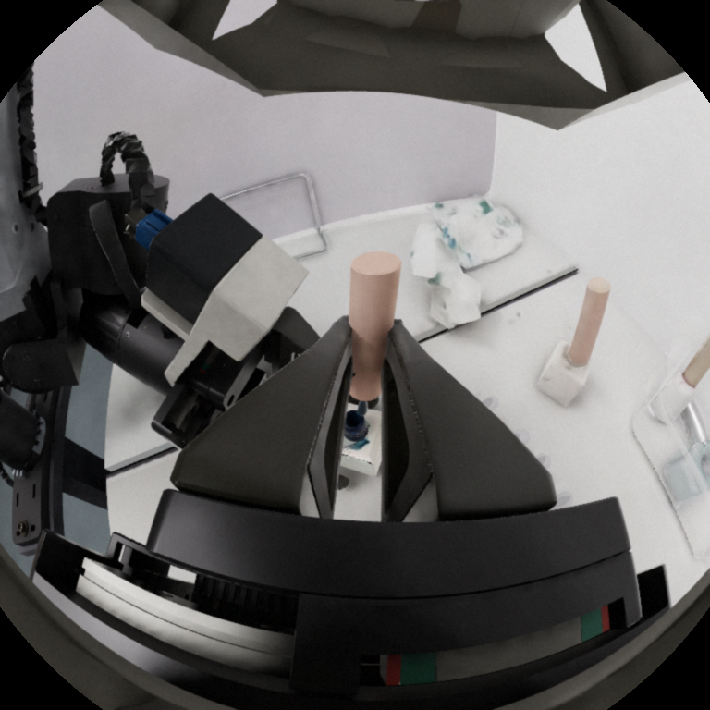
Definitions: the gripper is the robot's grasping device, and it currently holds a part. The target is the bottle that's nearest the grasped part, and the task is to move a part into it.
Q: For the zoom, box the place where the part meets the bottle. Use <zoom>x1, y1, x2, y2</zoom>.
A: <zoom>310, 340, 410, 440</zoom>
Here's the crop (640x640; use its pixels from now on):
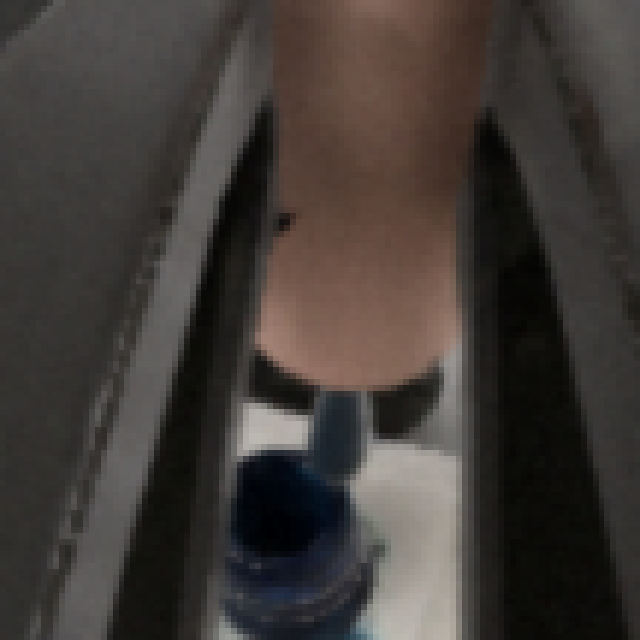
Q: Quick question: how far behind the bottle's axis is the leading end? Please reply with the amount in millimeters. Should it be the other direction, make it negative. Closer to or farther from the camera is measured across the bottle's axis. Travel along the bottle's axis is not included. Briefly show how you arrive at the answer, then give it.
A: Leading end at (336, 465), bottle at (277, 509)
Gap along the axis ≈ 1.6 mm
Pushed straight in, it lands at (337, 474)
Its miss has a component of 20.3 px away from the viewer
Scale that way ≈ 11.8 px/mm
Offset = 20.3 / 11.8 = 1.7 mm
Answer: 1.7
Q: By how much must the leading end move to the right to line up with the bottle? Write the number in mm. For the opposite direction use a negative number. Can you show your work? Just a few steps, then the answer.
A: Leading end at (336, 465), bottle at (277, 509)
Gap along the axis ≈ 1.6 mm
Pushed straight in, it lands at (337, 474)
Its miss has a component of 67.2 px to the right
Scale that way ≈ 13.2 px/mm
Offset = 67.2 / 13.2 = 5.1 mm
Answer: -5.1
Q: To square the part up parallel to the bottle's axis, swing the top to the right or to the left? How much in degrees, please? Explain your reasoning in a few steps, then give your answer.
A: Leading end at (336, 465)
50 mm back along its center line: (378, 39)
If it were straight, that would be at (256, 56)
The difference has a component of 123.1 px to the right
At about 18.54 px/mm, that's 123.1 / 18.54 = 6.6 mm
Its top leans asin(6.6 / 50) = 8° that way, so its leading end points to the left
Answer: 8° left
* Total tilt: 8°
